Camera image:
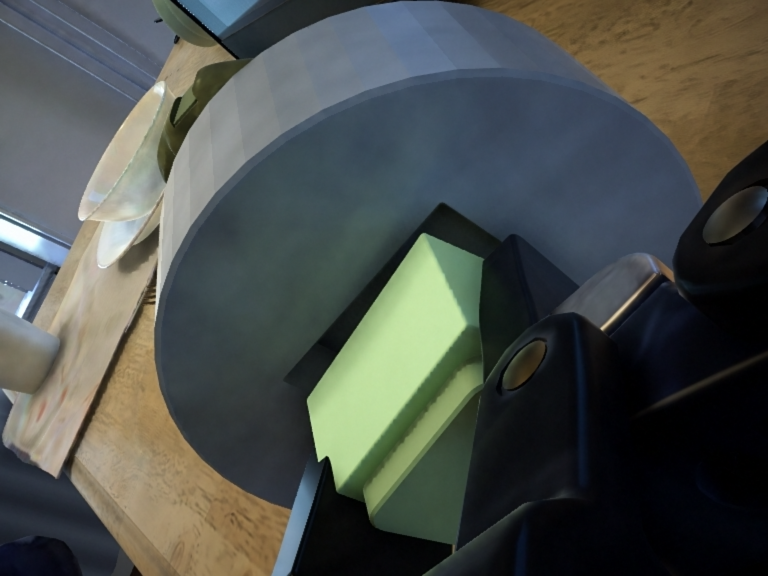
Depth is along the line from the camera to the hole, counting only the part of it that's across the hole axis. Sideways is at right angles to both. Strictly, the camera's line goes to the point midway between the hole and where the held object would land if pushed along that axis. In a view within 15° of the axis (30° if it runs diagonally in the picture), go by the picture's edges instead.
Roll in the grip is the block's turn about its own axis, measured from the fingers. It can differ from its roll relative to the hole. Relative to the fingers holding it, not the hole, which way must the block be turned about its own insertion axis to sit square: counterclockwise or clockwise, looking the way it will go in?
Clockwise
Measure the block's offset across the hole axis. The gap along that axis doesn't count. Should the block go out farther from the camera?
Yes
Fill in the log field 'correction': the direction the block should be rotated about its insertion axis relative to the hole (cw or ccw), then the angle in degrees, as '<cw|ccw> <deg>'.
cw 8
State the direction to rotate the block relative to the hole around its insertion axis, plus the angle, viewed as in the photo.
clockwise, 8°
